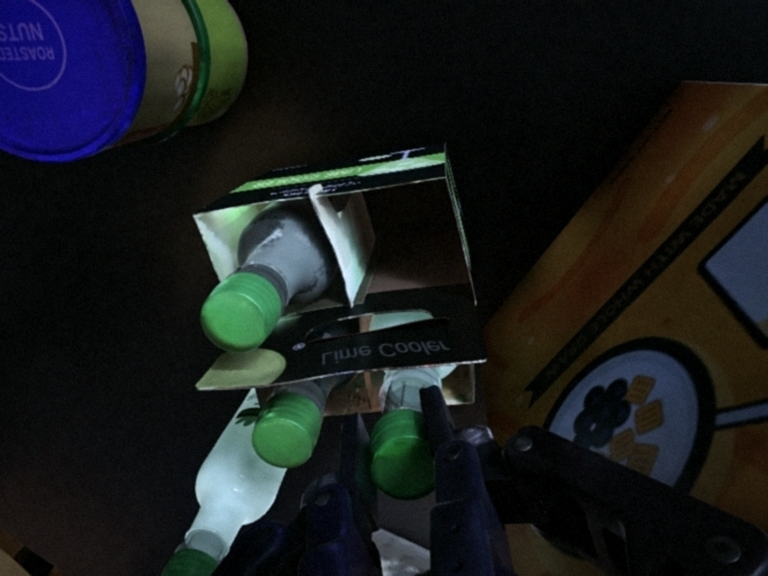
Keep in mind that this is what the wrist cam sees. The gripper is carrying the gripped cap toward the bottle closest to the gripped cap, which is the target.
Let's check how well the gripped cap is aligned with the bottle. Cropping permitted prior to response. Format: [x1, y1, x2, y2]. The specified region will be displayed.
[330, 370, 470, 510]
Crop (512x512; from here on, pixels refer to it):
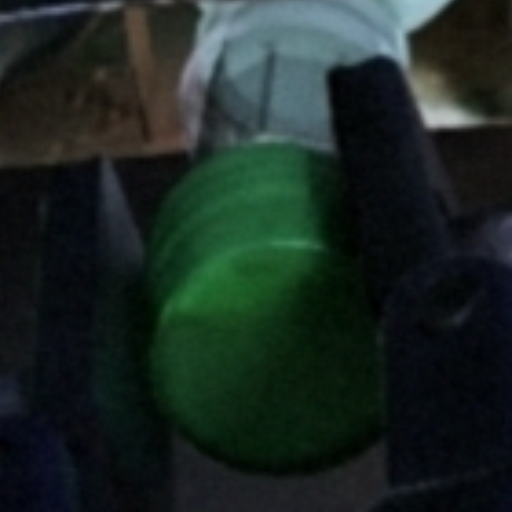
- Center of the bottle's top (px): (285,207)
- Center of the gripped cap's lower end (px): (273,255)
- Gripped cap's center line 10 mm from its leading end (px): (279,315)
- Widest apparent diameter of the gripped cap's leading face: 258 px
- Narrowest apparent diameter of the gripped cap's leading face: 231 px
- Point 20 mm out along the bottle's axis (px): (270,347)
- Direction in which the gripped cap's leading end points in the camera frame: [-0.01, -0.27, 0.96]
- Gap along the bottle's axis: 7.4 mm
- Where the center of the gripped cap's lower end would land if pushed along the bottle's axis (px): (279,206)
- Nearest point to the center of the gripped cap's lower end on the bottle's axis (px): (280,255)
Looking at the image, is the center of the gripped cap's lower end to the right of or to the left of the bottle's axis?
Left
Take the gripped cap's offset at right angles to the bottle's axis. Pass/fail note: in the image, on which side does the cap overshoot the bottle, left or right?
Left
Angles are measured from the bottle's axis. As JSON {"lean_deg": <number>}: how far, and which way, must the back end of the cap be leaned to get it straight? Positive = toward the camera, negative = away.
{"lean_deg": -8}
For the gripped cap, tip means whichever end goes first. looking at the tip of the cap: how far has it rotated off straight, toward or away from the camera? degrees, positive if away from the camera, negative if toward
+8°
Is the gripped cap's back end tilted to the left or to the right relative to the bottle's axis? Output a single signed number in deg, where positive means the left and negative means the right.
-7
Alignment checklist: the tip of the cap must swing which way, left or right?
right
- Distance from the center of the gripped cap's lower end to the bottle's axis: 0.6 mm
